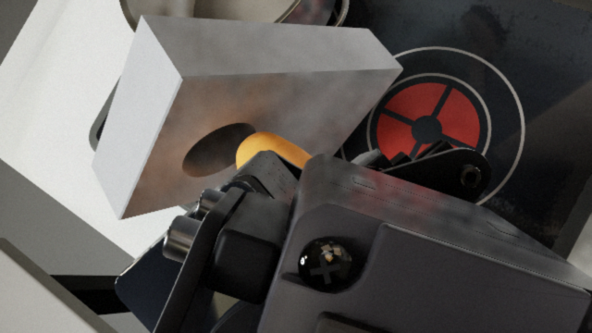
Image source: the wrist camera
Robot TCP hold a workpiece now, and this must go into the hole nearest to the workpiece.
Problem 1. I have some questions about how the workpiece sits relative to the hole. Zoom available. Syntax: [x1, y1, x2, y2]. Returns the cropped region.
[110, 0, 340, 230]
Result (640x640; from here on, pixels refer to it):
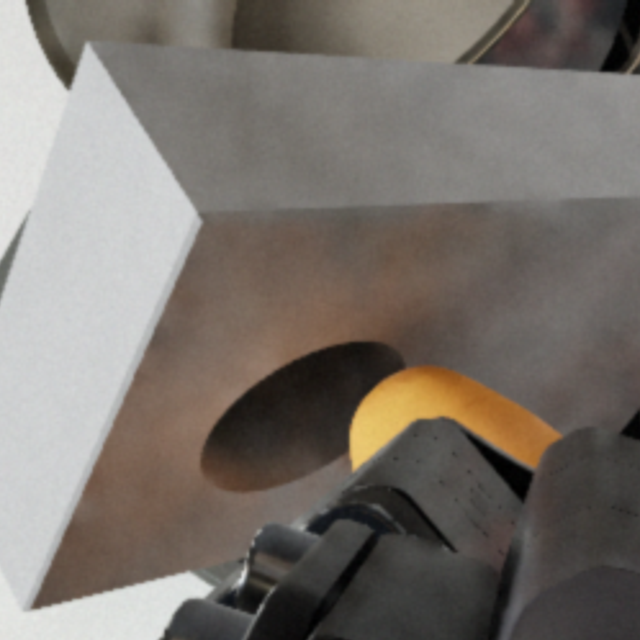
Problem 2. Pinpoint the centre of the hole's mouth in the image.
[306, 419]
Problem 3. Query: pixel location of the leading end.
[383, 384]
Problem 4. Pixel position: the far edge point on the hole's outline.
[336, 459]
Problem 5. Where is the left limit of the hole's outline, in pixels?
[208, 482]
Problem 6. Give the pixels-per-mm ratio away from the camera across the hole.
3.5
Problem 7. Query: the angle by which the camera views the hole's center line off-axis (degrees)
62
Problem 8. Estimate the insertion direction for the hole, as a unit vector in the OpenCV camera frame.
[-0.53, -0.76, 0.36]
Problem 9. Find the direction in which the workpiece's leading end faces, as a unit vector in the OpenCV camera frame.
[-0.60, -0.79, 0.16]
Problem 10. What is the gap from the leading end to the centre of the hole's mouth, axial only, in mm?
3.0
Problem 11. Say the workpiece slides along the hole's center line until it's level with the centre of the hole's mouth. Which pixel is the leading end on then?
[372, 368]
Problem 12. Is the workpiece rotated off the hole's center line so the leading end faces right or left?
left
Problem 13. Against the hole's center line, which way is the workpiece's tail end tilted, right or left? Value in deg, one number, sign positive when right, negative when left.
3
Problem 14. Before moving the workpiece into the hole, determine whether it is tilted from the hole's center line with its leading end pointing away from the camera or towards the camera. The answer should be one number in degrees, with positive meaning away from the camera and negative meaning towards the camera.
-12
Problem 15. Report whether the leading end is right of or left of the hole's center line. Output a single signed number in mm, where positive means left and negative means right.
-11.2
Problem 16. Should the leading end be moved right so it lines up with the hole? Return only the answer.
no
